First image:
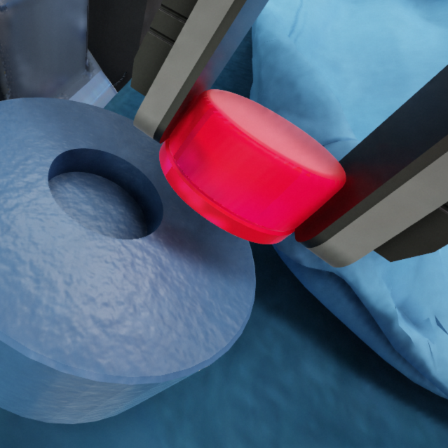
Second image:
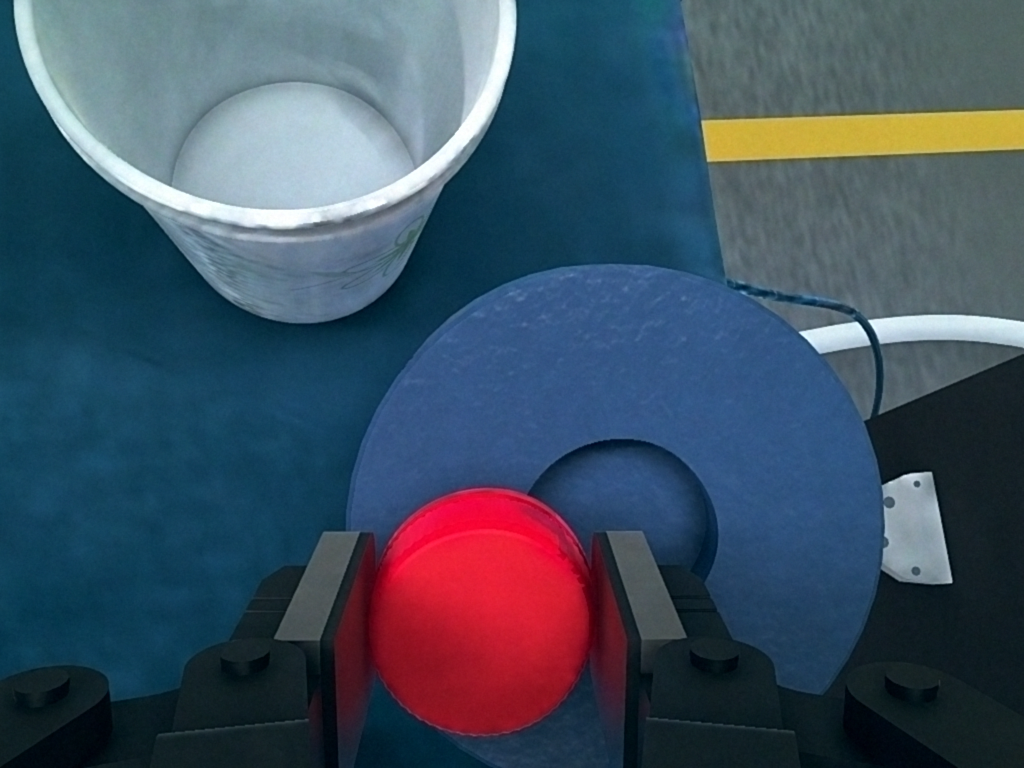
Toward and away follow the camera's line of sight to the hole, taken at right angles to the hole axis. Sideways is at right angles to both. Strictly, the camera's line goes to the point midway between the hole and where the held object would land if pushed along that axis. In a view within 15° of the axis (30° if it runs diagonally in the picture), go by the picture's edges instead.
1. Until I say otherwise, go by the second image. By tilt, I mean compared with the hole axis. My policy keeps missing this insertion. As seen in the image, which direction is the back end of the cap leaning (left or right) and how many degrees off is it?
Left, 2 degrees

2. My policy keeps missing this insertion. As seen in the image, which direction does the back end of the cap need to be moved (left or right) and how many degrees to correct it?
Right, 2 degrees

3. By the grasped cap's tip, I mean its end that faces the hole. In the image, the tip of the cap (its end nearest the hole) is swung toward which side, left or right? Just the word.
right

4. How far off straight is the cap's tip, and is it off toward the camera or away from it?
3°, toward the camera

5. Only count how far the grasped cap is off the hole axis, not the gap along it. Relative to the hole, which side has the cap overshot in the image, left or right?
Left

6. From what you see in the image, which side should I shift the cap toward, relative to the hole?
The right
